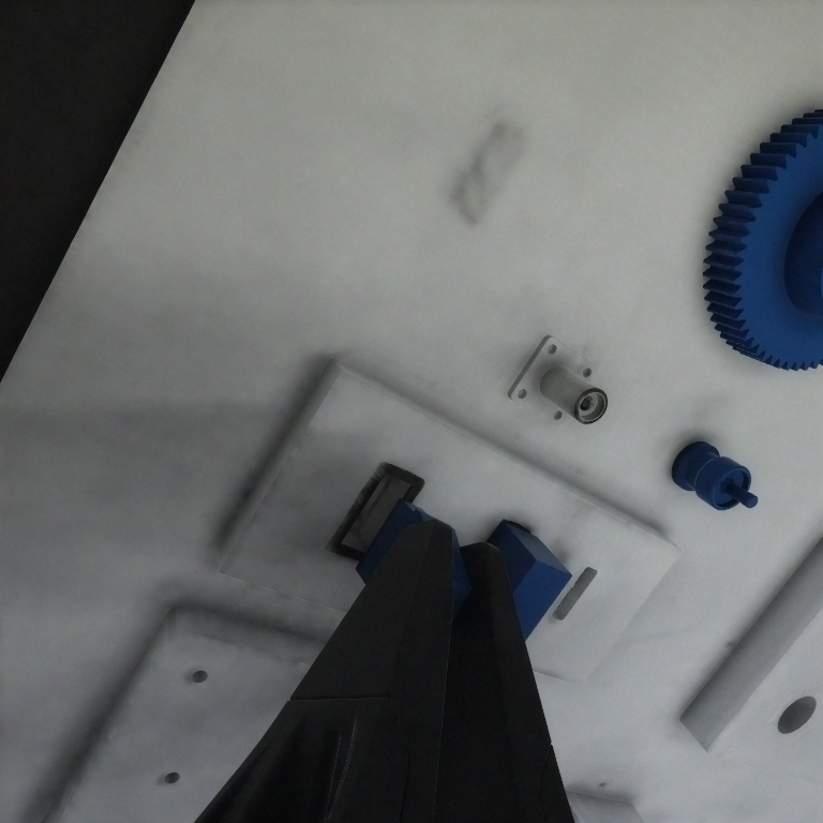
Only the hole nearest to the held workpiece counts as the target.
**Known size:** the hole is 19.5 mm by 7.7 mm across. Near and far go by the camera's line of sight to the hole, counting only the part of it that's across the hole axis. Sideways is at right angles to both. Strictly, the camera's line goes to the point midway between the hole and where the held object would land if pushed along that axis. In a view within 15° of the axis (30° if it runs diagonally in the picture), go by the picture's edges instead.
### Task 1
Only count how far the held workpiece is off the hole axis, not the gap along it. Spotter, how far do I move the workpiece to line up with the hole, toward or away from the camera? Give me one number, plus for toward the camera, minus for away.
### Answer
+4.2 mm
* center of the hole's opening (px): (376, 515)
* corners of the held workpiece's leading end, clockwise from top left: (399, 497), (422, 509), (378, 579), (354, 569)

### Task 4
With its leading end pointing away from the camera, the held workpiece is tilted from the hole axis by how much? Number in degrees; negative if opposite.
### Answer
4

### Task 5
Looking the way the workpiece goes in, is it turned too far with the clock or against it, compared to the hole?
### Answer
With it
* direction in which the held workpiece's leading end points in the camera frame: [-0.39, -0.27, 0.88]
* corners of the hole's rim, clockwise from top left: (385, 472), (413, 485), (367, 555), (339, 544)
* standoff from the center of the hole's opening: 4.1 mm
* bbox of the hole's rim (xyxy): [339, 472, 413, 555]

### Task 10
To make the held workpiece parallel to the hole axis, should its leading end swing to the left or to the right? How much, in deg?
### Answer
right, 6°
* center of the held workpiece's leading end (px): (389, 538)
